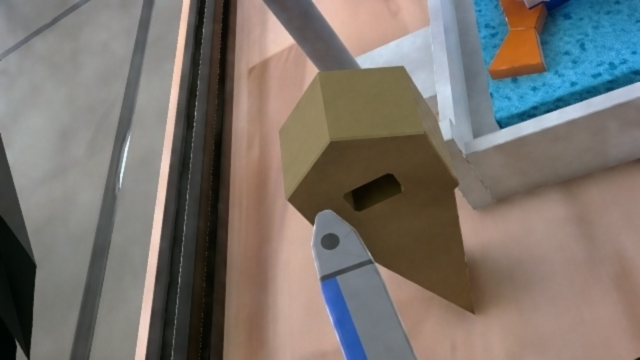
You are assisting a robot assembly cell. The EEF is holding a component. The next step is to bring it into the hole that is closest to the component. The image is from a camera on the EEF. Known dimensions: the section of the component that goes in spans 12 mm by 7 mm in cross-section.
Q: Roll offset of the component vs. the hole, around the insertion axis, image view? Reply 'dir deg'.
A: cw 21.2
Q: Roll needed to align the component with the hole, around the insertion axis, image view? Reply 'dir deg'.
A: ccw 21.2
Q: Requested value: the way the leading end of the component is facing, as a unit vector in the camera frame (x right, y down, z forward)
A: [-0.31, -0.76, 0.57]
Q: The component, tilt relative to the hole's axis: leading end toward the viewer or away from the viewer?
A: Toward
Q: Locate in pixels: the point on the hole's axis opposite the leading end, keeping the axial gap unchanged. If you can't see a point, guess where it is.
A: (379, 219)
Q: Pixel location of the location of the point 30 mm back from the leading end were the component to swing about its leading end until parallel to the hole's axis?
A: (342, 339)
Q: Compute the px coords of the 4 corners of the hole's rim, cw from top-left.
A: (341, 195), (390, 171), (405, 190), (357, 213)
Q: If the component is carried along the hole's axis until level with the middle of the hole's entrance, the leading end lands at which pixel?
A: (320, 191)
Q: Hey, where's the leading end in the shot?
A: (324, 217)
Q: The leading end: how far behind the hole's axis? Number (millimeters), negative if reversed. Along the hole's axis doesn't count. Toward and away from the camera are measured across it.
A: -3.7
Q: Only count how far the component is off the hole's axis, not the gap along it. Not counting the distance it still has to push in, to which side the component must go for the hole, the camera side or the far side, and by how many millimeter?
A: To the far side, 3.7 mm.
